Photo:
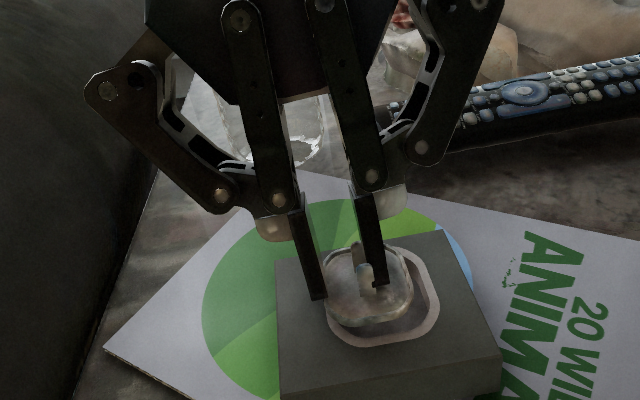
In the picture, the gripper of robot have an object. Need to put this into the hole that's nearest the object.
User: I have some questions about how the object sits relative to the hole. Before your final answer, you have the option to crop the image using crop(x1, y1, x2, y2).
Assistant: crop(230, 160, 460, 390)
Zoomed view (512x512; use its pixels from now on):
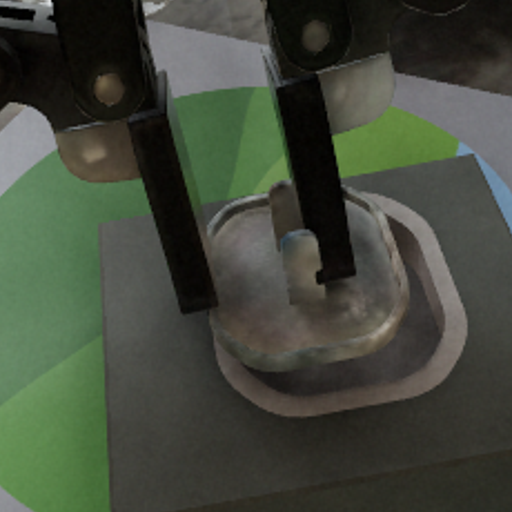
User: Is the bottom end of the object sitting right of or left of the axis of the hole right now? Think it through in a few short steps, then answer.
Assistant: Lower end at (301, 277), hole at (329, 293)
Gap along the axis ≈ 7.0 mm
Pushed straight in, it lands at (305, 304)
Its miss has a component of 25.2 px left
Scale that way ≈ 5.61 px/mm
Offset = 25.2 / 5.61 = 4.5 mm
Final answer: left
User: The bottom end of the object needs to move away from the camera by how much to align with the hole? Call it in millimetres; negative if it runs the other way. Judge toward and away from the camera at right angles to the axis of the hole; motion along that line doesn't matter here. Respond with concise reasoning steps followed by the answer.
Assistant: Lower end at (301, 277), hole at (329, 293)
Gap along the axis ≈ 7.0 mm
Pushed straight in, it lands at (305, 304)
Its miss has a component of 8.2 px closer to the camera
Scale that way ≈ 4.26 px/mm
Offset = 8.2 / 4.26 = 1.9 mm
Final answer: 1.9
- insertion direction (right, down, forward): [0.15, 0.79, 0.60]
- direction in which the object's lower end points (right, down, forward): [0.16, 0.79, 0.59]
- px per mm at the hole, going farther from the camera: 4.2
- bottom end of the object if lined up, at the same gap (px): (326, 266)
